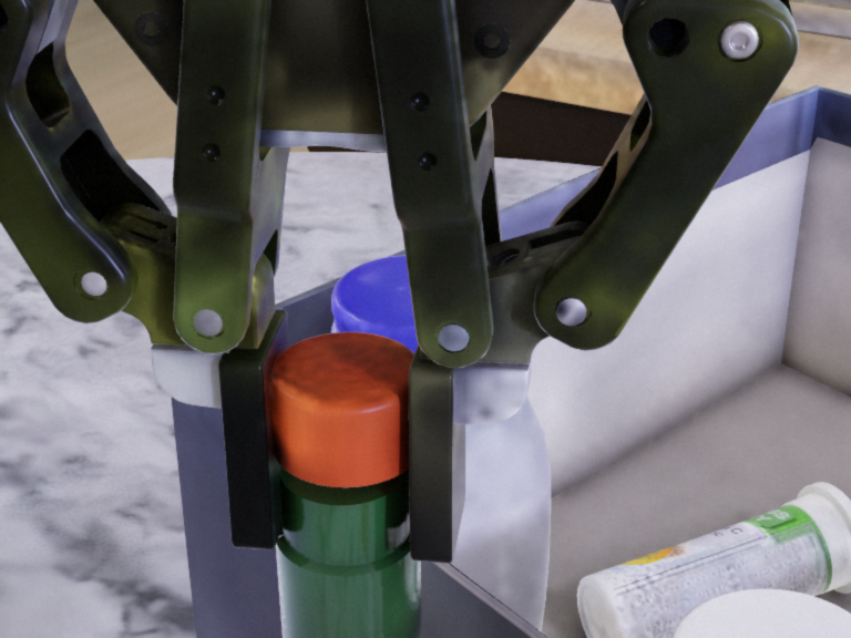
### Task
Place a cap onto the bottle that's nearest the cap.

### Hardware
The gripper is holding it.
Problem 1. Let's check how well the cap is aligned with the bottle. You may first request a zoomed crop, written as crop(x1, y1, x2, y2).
crop(170, 300, 460, 590)
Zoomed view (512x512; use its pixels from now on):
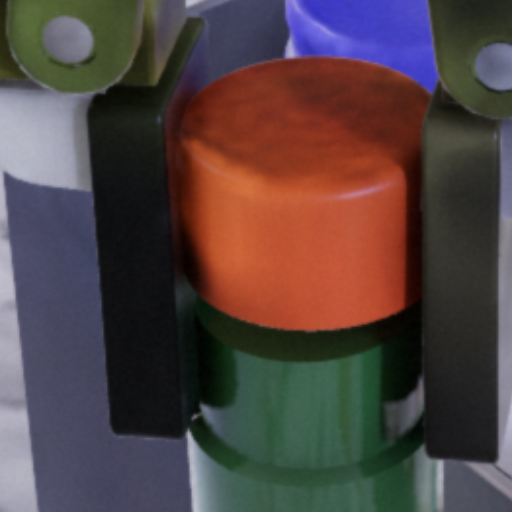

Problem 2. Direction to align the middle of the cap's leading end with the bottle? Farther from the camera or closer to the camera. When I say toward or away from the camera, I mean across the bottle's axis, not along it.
Farther

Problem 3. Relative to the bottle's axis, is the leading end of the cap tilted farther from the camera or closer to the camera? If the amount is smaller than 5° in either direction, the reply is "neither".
neither

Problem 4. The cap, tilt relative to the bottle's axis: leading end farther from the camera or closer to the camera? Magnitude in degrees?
Closer, 2°

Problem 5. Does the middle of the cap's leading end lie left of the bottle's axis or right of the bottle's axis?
Right

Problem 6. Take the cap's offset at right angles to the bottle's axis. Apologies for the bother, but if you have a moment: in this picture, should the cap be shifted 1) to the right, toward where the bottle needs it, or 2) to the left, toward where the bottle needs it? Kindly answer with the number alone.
2
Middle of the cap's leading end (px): (315, 255)
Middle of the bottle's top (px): (308, 290)
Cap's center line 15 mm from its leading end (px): (311, 121)
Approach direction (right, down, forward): [0.01, 0.86, 0.52]

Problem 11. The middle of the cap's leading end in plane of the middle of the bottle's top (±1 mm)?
No
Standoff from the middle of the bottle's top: 0.52 cm
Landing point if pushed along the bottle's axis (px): (317, 299)
